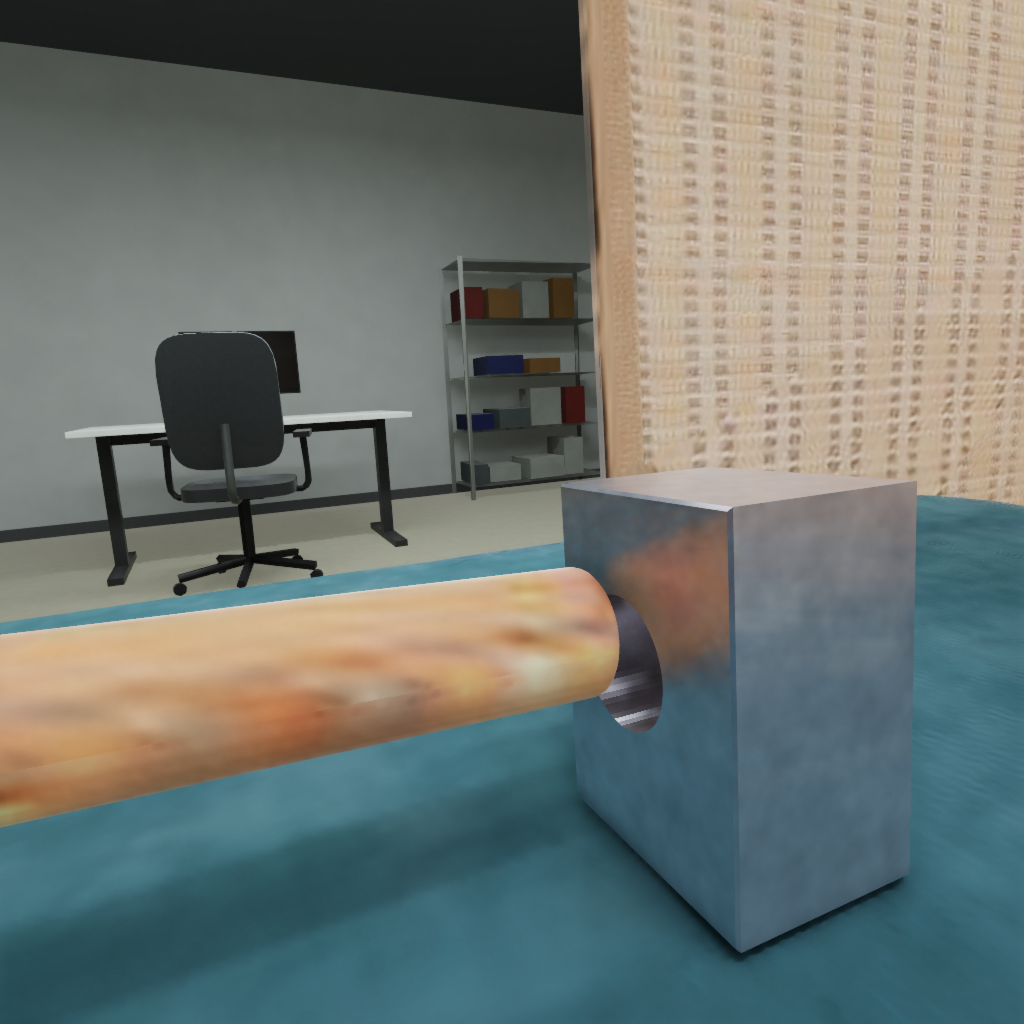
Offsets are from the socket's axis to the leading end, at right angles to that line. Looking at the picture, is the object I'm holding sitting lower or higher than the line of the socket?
higher

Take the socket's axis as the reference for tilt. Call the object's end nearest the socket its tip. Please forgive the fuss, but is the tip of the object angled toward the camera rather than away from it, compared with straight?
No

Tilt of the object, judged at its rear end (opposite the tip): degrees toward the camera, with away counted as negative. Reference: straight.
4.9°

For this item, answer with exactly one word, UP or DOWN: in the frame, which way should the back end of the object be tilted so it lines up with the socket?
DOWN

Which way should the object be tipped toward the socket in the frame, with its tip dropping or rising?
rising
